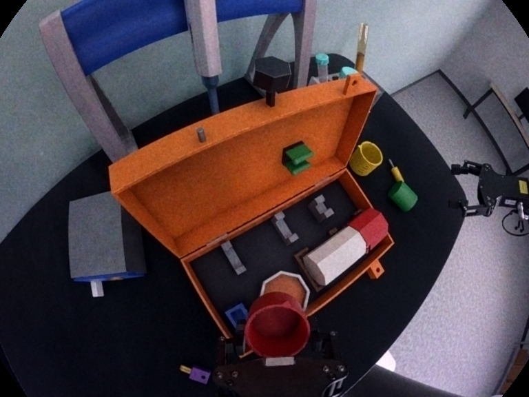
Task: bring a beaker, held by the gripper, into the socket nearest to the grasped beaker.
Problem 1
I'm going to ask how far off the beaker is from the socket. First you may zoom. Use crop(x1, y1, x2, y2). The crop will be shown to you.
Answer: crop(230, 257, 370, 397)
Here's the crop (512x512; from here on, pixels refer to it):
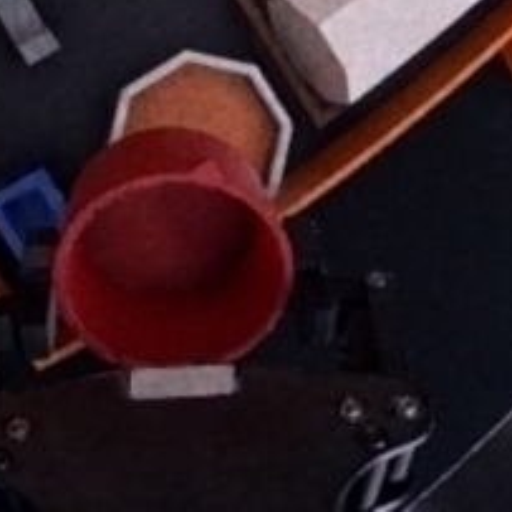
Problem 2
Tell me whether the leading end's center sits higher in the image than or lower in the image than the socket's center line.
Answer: lower
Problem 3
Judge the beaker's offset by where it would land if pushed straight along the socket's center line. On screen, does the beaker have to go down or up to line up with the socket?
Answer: Up
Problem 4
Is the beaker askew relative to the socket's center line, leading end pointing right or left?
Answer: right
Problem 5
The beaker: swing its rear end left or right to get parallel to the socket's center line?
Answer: right
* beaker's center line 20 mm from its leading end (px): (170, 244)
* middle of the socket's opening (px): (201, 144)
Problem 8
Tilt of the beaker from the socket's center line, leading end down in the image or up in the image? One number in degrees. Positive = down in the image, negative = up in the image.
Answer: -10
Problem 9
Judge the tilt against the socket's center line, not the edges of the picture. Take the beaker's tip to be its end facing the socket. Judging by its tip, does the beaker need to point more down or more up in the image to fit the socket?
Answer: down
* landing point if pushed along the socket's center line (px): (134, 184)
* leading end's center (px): (167, 217)
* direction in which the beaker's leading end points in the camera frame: [0.02, 0.17, 0.98]
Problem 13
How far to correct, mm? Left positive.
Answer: -24 mm
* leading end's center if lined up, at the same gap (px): (251, 165)
